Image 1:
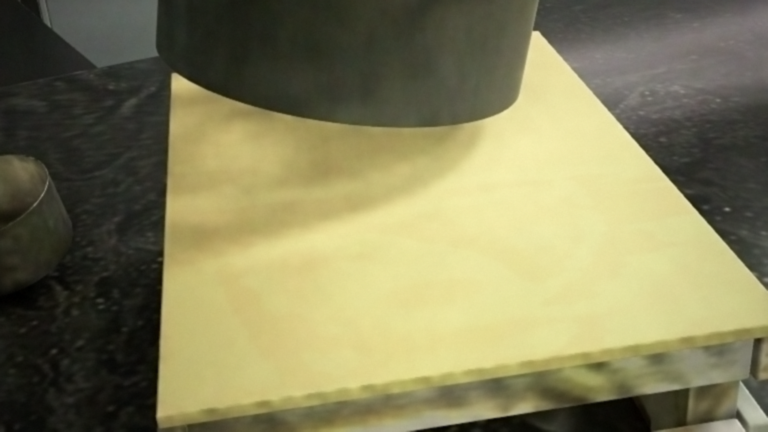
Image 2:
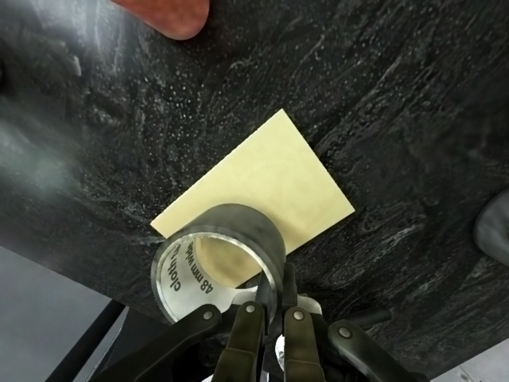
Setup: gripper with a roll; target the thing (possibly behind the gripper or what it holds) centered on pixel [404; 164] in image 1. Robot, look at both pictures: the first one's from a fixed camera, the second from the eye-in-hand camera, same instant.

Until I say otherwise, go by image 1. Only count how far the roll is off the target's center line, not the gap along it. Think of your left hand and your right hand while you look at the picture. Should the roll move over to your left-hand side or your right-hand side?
It should move over to the right-hand side.
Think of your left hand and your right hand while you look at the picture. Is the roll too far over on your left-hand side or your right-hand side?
It's too far over on the left-hand side.
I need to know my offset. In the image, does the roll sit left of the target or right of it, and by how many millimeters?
Left of it, 13.1 mm
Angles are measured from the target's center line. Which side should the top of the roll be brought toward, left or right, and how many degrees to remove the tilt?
Left, 12°
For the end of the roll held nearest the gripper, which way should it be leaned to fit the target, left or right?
left
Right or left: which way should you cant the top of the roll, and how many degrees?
Left, 12 degrees
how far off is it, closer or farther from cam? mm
farther, 24.0 mm
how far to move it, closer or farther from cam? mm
closer, 24.0 mm
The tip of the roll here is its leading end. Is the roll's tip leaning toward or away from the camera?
It's leaning toward the camera.
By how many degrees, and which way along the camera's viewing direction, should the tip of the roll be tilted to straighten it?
4° away from the camera
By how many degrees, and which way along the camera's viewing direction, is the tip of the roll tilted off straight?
4° toward the camera
